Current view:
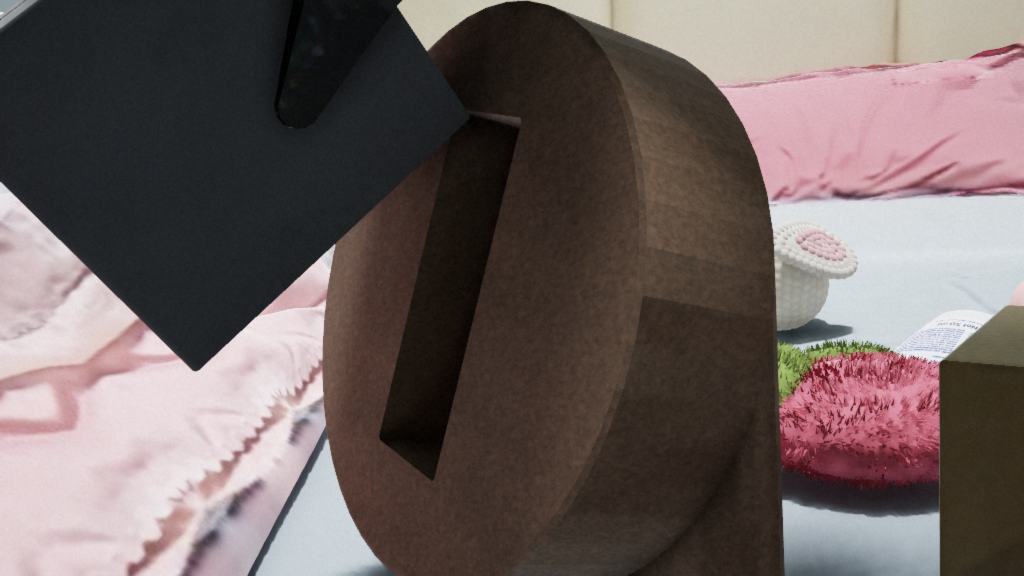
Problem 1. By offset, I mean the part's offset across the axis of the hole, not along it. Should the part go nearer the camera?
Yes

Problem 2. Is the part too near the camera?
No

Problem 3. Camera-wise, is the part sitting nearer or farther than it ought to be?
farther

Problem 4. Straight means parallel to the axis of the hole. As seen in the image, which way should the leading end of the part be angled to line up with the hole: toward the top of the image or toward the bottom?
top

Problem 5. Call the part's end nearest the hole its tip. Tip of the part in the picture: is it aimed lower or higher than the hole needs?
lower

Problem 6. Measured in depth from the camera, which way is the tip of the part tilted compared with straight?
Away from the camera

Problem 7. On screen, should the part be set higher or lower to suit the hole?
lower

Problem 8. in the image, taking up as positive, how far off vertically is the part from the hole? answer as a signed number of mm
+8 mm

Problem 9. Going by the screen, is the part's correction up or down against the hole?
The correction is down on the screen.
